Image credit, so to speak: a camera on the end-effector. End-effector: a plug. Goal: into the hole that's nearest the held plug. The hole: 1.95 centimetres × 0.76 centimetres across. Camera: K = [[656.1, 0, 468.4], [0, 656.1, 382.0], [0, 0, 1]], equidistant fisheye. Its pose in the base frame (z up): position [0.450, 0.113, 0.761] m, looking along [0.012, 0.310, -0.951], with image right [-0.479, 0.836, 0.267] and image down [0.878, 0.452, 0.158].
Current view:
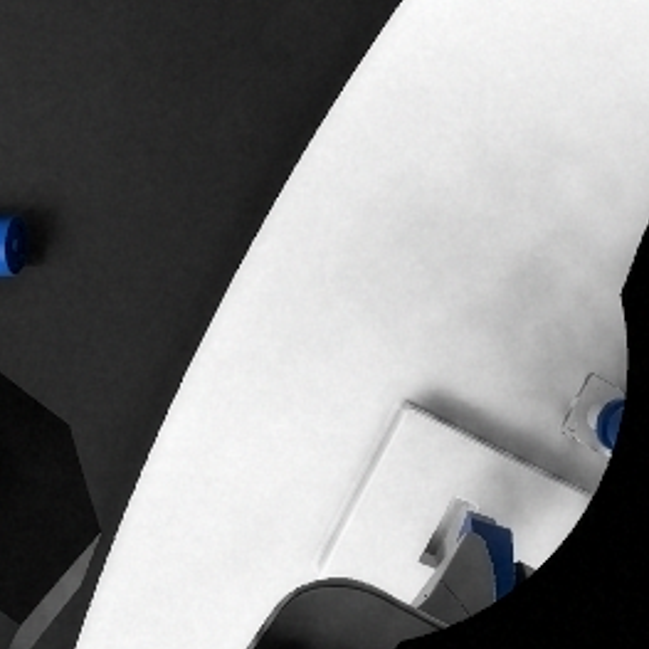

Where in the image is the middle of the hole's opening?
[448, 534]

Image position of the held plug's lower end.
[467, 550]

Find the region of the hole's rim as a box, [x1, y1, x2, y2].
[417, 495, 479, 572]

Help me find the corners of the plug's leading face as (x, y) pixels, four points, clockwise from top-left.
[468, 510], [494, 518], [467, 587], [441, 580]

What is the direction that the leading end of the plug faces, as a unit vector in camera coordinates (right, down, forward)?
[-0.14, -0.12, 0.98]

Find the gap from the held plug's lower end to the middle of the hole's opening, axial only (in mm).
14.5 mm

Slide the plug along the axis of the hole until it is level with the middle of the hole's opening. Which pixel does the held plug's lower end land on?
[452, 527]

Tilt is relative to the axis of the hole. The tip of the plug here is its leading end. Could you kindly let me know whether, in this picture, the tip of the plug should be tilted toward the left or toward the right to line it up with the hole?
The tip should be tilted toward the left.

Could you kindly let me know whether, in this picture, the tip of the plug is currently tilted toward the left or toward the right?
The tip is tilted toward the right.

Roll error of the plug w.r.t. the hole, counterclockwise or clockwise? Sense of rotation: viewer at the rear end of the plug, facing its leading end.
counterclockwise

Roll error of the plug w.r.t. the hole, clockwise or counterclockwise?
counterclockwise

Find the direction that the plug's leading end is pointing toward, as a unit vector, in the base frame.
[-0.03, 0.14, -0.99]

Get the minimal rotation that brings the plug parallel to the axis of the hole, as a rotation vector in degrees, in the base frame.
[-8, -2, 0]

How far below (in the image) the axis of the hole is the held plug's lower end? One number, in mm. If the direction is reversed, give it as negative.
-1.9

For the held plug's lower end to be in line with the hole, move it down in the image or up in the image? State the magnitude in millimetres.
down, 1.9 mm

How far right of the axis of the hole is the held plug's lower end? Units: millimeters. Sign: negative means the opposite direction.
0.9

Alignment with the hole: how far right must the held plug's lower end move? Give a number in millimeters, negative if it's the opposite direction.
-0.9

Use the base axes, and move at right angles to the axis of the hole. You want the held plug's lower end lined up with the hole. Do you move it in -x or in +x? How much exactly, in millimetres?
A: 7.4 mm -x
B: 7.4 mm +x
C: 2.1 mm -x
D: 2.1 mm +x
D
